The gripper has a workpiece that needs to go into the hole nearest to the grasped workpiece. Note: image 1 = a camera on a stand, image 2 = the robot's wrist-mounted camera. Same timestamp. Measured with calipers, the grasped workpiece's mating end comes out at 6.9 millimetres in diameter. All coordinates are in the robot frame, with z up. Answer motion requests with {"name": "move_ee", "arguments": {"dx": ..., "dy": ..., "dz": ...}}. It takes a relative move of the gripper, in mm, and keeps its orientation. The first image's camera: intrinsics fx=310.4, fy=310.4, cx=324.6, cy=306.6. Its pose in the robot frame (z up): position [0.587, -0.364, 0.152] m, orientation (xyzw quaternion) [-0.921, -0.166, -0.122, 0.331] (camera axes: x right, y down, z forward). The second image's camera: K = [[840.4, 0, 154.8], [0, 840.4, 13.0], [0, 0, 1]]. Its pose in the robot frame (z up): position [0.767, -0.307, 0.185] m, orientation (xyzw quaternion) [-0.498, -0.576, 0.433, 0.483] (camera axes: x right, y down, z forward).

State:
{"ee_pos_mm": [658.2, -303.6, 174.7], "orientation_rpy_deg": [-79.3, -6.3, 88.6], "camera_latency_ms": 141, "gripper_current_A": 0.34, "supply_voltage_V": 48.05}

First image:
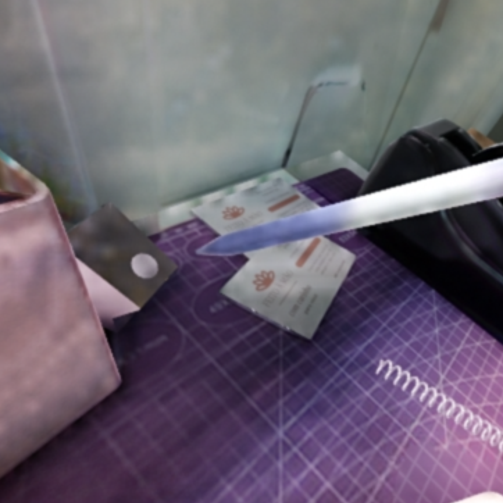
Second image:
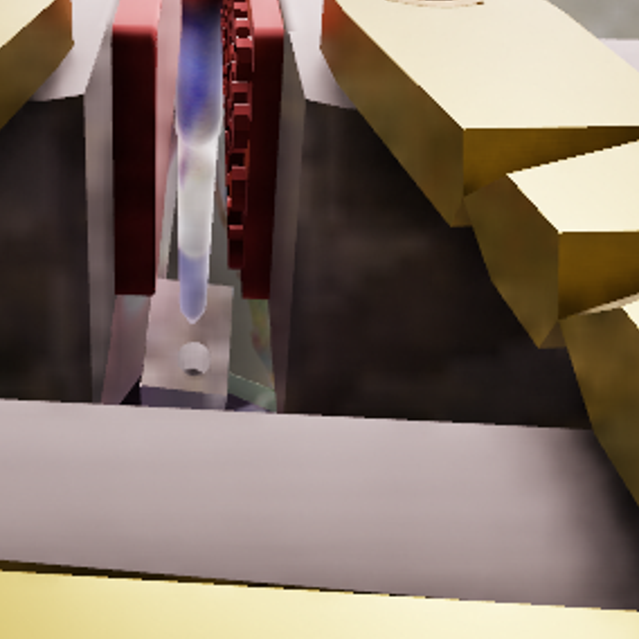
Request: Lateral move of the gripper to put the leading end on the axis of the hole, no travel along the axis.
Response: {"name": "move_ee", "arguments": {"dx": -2.3, "dy": 1.4, "dz": 2.0}}
